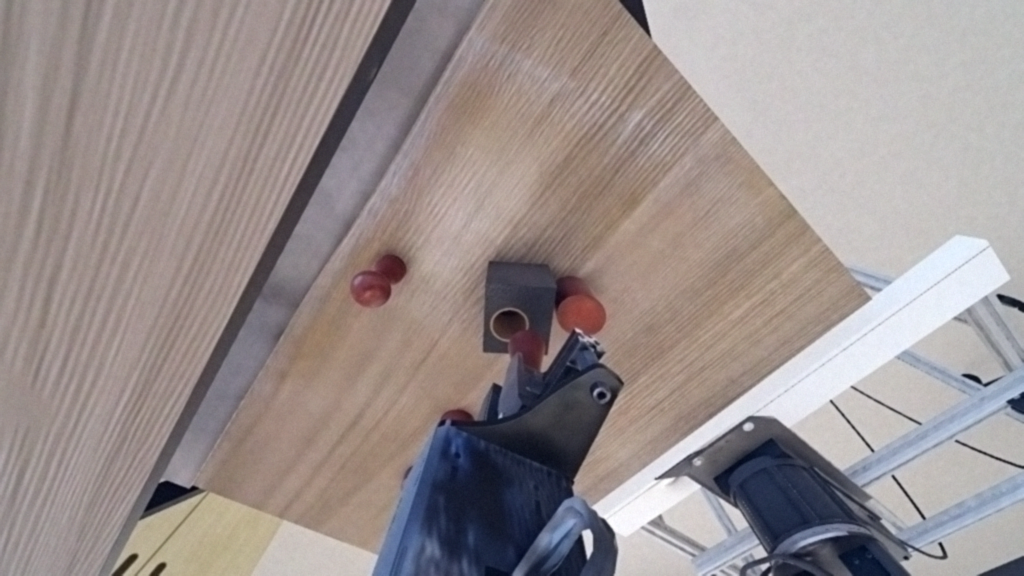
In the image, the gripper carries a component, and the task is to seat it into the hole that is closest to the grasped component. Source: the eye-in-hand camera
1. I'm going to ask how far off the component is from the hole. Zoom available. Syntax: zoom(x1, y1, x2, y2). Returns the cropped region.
zoom(500, 280, 610, 390)
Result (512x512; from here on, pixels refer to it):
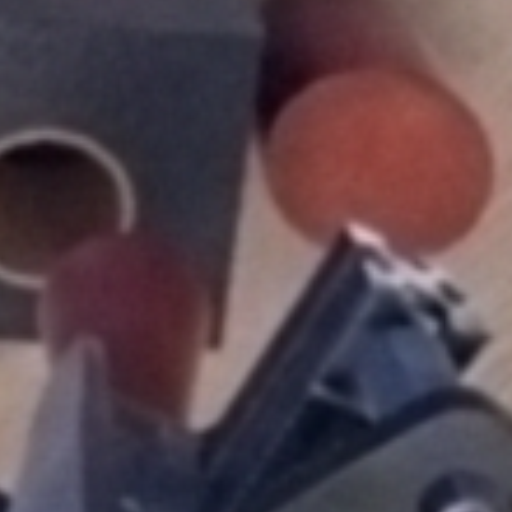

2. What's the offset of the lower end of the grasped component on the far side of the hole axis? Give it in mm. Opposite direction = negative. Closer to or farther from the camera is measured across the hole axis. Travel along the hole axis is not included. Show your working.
Leading end at [123, 313], hole at [44, 210]
Gap along the axis ≈ 28.6 mm
Pushed straight in, it lands at [112, 212]
Its miss has a component of 6.8 px away from the camera
Scale that way ≈ 5.38 px/mm
Offset = 6.8 / 5.38 = 1.3 mm
Final answer: 1.3

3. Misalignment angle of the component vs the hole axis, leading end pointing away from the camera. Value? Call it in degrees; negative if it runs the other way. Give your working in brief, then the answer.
If it were straight, the component would be seen about 34° from end-on
It's seen about 24° from end-on
Its rear end leans 34 - 24 = 10° towards the camera, so its leading end points away from the camera
Final answer: 10

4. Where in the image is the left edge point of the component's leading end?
[37, 317]

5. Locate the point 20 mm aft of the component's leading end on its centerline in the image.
[124, 377]

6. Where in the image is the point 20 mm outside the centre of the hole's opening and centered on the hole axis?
[45, 278]

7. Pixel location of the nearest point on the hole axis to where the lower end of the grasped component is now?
[46, 311]

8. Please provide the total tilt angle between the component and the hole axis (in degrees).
10 deg
